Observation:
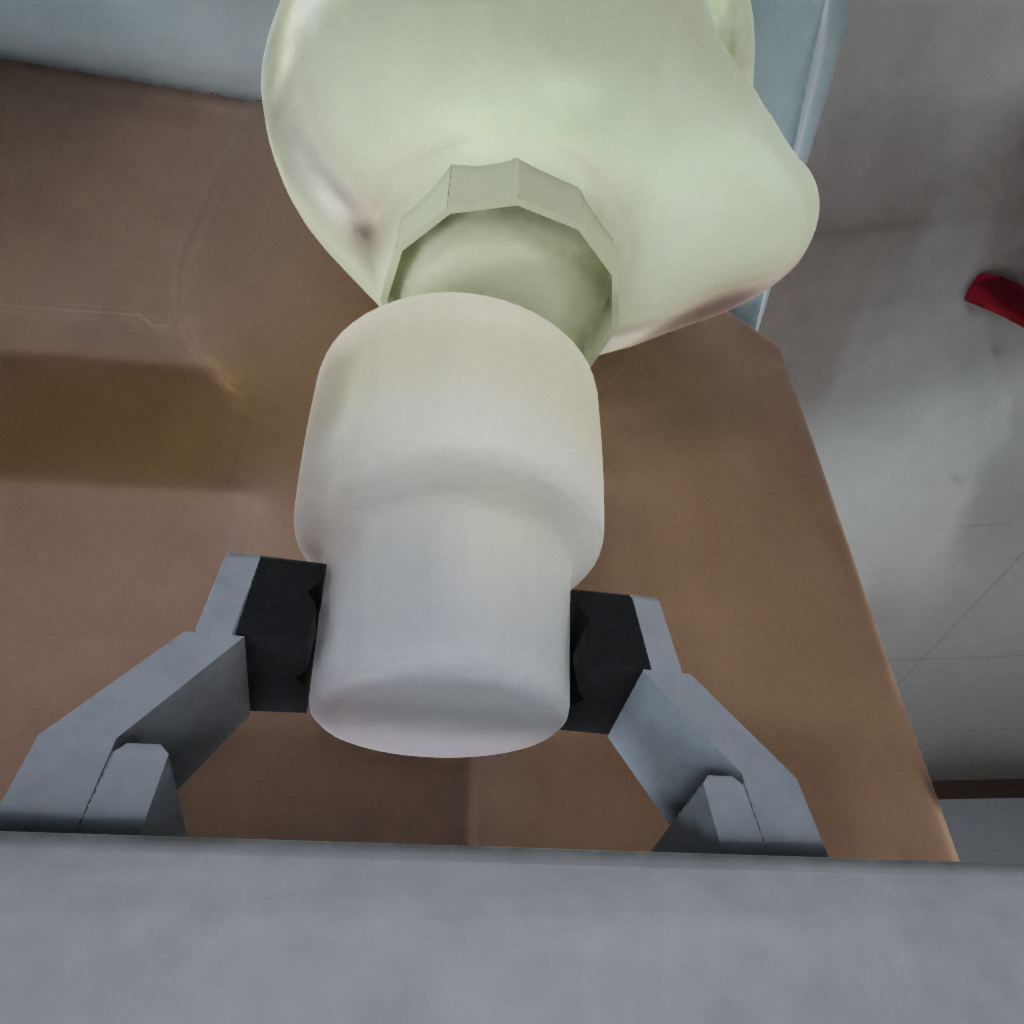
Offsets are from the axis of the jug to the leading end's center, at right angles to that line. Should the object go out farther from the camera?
No
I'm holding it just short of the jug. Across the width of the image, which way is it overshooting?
To the left.
